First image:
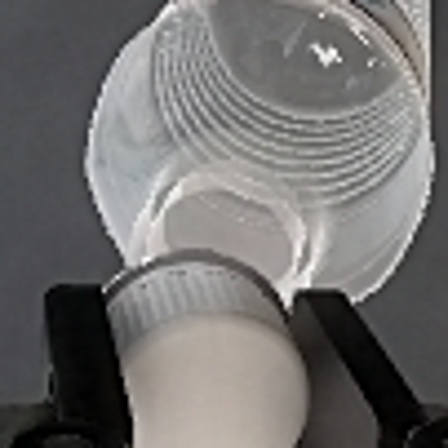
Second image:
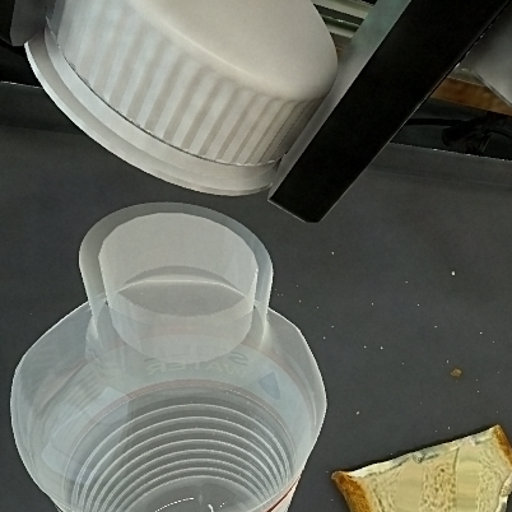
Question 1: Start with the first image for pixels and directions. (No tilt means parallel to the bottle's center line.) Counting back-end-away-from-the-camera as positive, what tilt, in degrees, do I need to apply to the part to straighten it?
5 degrees

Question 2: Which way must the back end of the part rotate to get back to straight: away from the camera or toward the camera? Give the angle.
Away from the camera, 5°

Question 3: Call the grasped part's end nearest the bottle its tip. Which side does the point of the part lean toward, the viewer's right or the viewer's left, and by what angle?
The viewer's left, 18°
